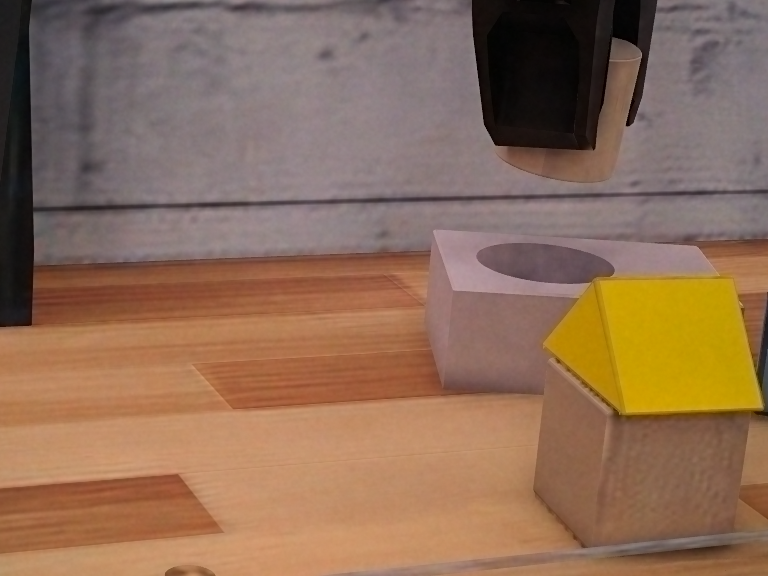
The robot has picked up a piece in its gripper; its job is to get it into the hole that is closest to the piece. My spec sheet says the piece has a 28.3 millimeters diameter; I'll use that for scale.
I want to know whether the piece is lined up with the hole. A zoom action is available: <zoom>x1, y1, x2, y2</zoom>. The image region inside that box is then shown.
<zoom>400, 20, 700, 320</zoom>
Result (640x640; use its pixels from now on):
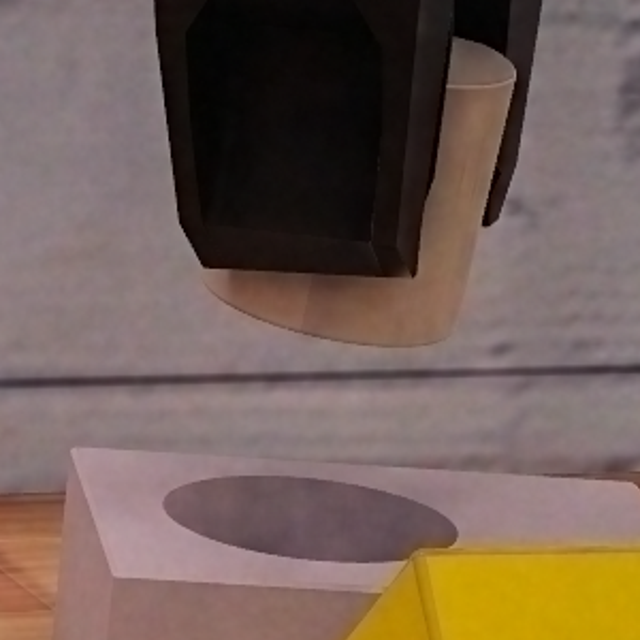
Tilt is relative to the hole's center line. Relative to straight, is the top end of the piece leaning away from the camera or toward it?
It leans 3 degrees toward the camera.
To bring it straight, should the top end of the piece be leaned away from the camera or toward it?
Lean it 3 degrees away from the camera.
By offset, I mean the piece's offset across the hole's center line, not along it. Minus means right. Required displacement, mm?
-1 mm
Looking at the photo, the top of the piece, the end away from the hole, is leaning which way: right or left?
right
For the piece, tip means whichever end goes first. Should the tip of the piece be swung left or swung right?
It should be swung right.
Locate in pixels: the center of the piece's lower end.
[327, 302]
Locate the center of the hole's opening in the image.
[310, 517]
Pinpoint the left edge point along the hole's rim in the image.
[162, 501]
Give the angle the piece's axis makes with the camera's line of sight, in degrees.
74
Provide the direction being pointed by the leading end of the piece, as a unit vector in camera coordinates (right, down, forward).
[-0.18, 0.92, 0.35]
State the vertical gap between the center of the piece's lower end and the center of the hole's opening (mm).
24
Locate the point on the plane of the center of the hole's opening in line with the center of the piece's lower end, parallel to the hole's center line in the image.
[303, 515]
